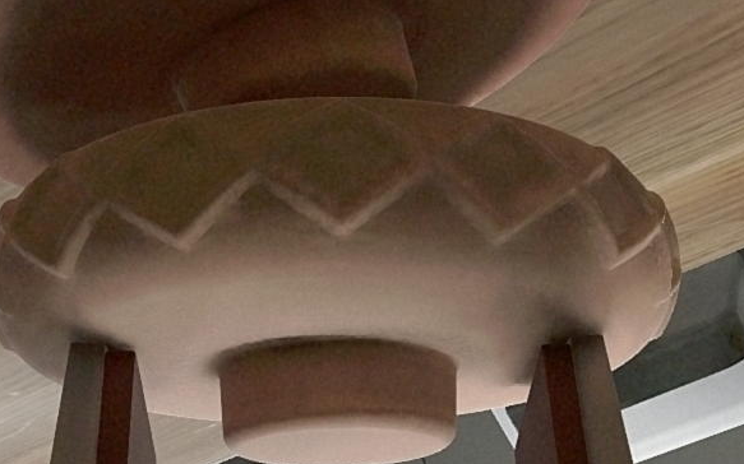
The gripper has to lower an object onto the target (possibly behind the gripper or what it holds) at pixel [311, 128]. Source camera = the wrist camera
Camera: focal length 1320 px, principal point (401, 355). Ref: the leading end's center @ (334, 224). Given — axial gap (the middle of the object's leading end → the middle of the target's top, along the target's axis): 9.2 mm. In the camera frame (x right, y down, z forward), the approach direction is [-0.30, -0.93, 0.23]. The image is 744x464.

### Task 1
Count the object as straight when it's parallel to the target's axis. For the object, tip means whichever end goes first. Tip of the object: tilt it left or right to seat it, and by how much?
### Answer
Left by 15°

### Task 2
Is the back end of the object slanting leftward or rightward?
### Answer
It slants leftward.

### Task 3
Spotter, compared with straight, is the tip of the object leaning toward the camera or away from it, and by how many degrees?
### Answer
Away from the camera, 2°

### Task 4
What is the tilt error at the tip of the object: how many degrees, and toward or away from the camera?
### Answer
2° away from the camera

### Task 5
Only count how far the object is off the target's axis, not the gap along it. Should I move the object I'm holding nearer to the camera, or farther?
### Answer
I should move it nearer.
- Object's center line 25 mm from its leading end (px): (340, 436)
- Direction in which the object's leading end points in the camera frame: [-0.04, -0.97, 0.26]
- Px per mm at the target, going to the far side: 3.7
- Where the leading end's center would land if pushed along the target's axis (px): (312, 153)
